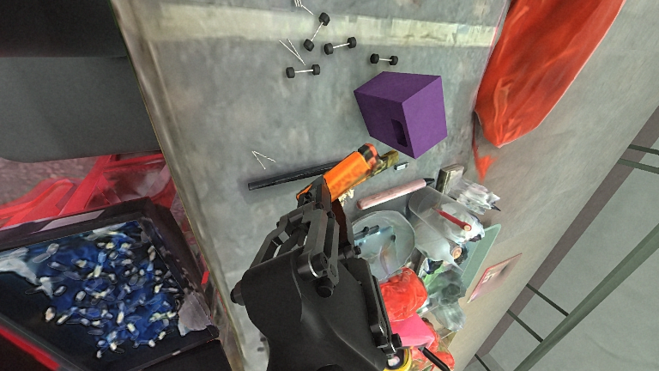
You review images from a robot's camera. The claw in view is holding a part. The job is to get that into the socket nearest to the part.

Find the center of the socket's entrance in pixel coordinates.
(399, 133)
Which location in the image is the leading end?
(376, 152)
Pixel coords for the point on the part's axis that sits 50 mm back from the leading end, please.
(332, 185)
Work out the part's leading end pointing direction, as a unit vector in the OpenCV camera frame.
[0.80, -0.60, 0.04]
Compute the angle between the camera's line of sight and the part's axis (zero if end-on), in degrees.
73°
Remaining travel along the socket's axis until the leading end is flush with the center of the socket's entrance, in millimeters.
29 mm
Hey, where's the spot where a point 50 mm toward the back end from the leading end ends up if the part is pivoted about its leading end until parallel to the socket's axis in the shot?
(331, 184)
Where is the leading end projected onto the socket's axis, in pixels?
(374, 151)
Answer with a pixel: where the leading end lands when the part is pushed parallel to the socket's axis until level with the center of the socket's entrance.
(400, 135)
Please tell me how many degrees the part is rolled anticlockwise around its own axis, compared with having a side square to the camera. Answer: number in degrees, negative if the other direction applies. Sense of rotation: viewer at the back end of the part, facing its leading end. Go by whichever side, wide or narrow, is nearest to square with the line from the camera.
-20
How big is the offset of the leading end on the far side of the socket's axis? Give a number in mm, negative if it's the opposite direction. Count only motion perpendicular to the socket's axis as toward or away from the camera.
-1
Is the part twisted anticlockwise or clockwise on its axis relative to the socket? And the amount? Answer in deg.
Anticlockwise, 18°
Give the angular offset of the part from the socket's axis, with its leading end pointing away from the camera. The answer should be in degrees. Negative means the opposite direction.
-2
